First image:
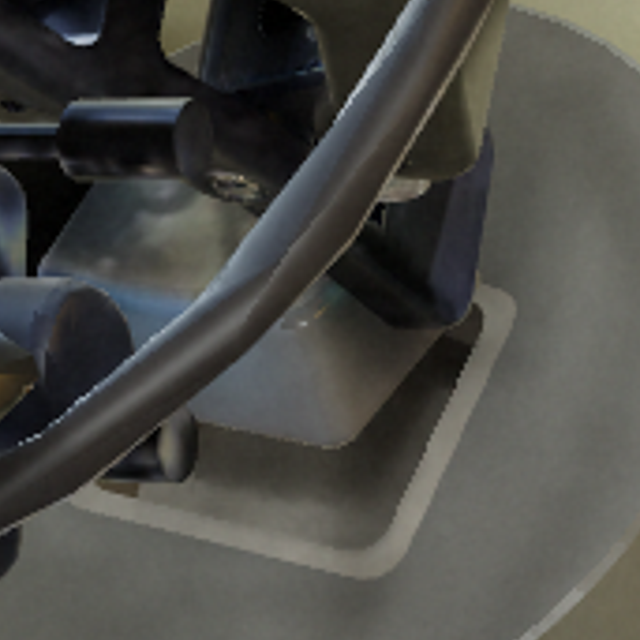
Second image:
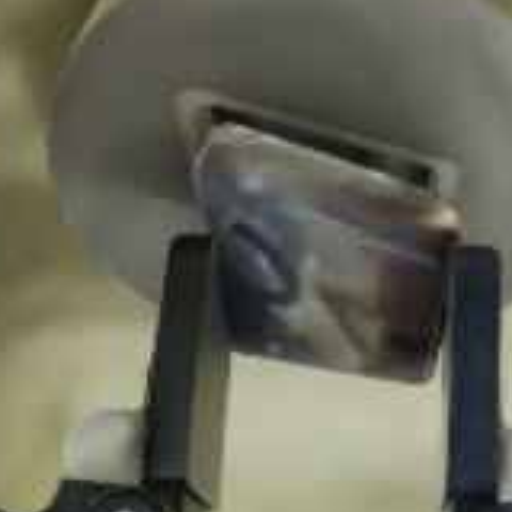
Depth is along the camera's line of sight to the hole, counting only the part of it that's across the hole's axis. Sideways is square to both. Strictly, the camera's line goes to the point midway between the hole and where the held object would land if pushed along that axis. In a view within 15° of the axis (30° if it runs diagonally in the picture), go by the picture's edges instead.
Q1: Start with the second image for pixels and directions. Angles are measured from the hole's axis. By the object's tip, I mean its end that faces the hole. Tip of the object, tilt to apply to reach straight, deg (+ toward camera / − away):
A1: 18°
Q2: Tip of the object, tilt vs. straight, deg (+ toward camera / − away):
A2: -18°
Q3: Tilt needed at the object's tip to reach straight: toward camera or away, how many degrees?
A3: Toward, 18°
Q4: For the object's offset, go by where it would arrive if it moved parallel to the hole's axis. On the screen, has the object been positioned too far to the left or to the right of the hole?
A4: It has been positioned too far to the right.
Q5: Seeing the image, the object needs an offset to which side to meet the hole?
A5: The left
